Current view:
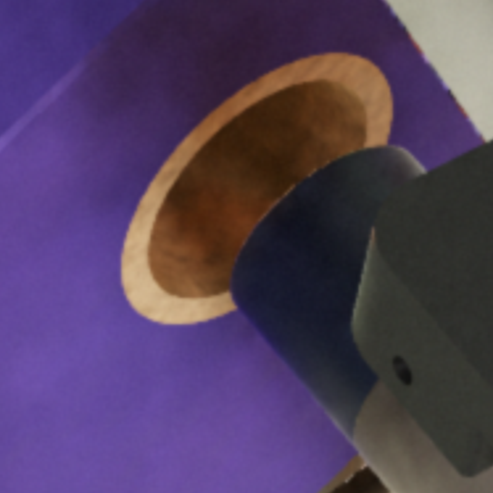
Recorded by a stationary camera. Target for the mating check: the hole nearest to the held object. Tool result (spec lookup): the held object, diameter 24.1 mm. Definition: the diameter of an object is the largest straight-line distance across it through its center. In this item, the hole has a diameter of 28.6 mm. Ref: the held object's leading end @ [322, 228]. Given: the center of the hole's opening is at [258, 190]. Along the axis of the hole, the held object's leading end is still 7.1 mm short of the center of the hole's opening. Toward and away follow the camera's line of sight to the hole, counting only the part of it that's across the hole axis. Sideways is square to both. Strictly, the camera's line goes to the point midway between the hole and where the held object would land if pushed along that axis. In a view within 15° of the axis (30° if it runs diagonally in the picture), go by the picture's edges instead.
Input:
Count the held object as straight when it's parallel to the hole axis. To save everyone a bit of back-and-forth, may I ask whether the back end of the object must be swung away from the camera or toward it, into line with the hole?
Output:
Toward
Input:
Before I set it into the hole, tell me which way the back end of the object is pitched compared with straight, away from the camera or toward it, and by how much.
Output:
Away from the camera by 3°
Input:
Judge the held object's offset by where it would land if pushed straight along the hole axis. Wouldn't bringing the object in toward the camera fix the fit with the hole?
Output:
Yes
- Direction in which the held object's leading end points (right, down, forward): [-0.60, -0.70, 0.38]
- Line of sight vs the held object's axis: 64°
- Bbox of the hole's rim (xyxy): [147, 79, 367, 298]
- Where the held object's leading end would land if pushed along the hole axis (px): [280, 186]
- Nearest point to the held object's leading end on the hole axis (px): [301, 233]
